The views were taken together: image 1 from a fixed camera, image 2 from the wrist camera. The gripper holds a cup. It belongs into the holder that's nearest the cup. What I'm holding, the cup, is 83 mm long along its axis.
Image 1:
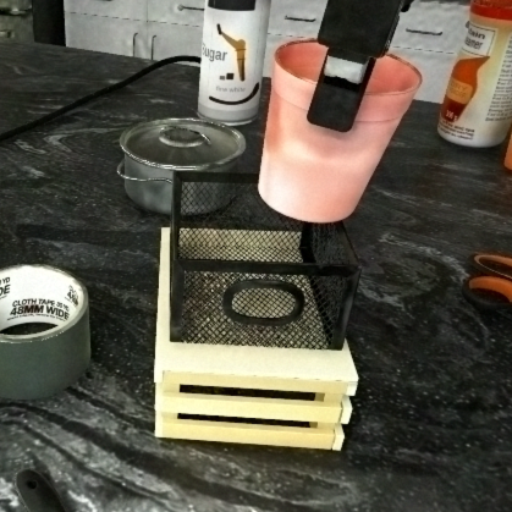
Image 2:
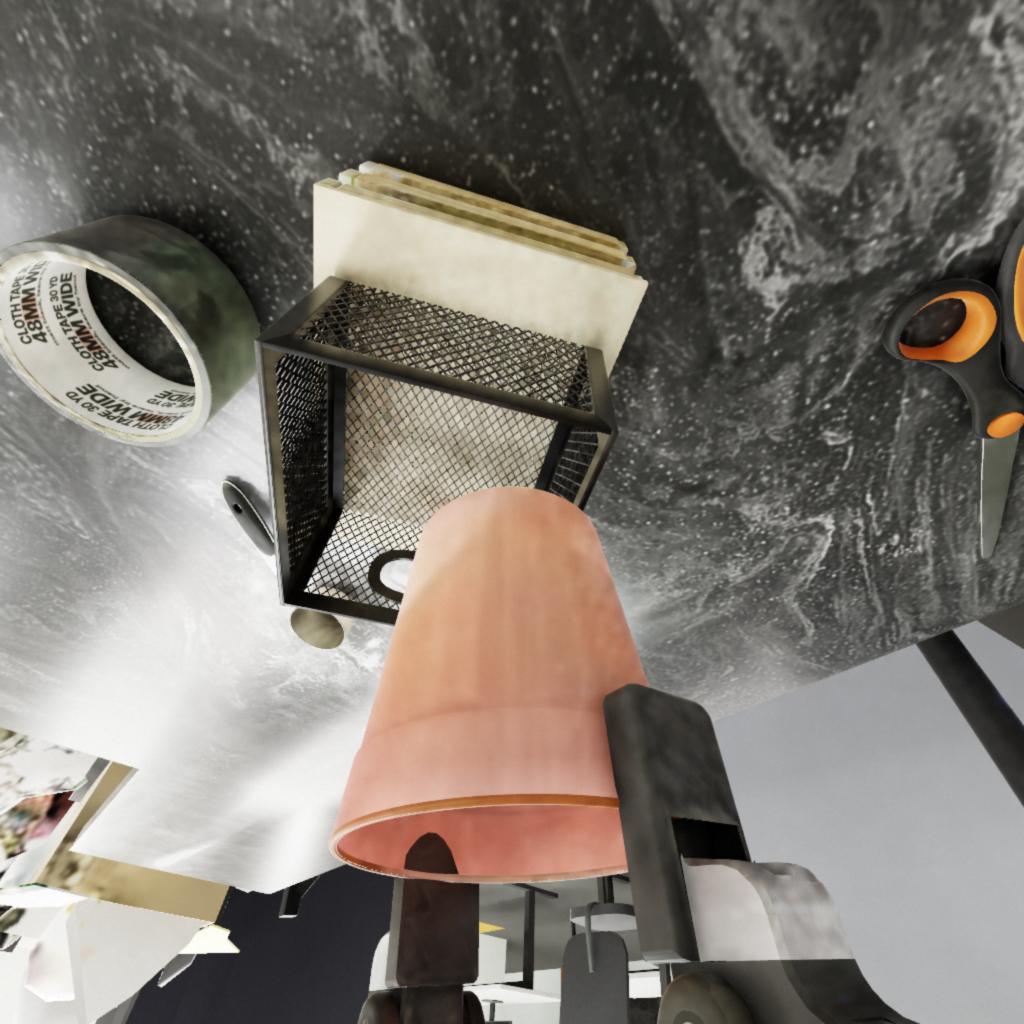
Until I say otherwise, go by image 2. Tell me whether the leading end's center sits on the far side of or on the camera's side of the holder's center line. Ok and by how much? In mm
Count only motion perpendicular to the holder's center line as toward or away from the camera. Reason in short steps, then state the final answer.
Image 2: leading end at (508, 547), holder at (419, 533)
Image 1: leading end at (304, 198), holder at (255, 212)
Let g be the gap along the axis, d the offset away from image 2's camera, and s the offset to the right in image 2
s ≈ 29.7 mm
In image 2 it looks -3.3 mm out along the axis: 0.71 g + 0.7 d - 0.09 s = -3.3
In image 1 it looks 11.5 mm out along the axis: 0.88 g - 0.46 d + 0.1 s = 11.5
Solving: g = 6.0 mm, d = -7.0 mm
=> Camera's side, 7.0 mm

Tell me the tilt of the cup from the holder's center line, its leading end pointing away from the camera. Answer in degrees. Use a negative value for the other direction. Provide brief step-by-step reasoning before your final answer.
If it were straight, the cup would be seen about 45° from end-on
It's seen about 50° from end-on
Its tail end leans 50 - 45 = 5° away from the camera, so its leading end points towards the camera
=> -5
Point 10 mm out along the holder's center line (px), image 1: (257, 197)
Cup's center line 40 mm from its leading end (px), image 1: (323, 138)
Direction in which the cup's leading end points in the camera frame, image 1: [-0.06, 0.79, 0.61]
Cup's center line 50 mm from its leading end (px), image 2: (512, 698)
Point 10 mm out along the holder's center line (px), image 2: (413, 554)
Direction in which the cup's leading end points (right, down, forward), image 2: [-0.02, -0.72, 0.70]
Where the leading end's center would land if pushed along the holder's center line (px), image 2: (509, 534)
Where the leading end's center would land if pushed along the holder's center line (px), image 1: (303, 207)

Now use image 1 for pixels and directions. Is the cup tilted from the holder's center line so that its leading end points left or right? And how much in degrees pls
Left, 6°

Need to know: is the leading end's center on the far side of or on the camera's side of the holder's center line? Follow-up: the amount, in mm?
Far side, 14.3 mm

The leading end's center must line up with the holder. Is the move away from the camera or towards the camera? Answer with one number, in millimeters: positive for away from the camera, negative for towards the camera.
-14.3
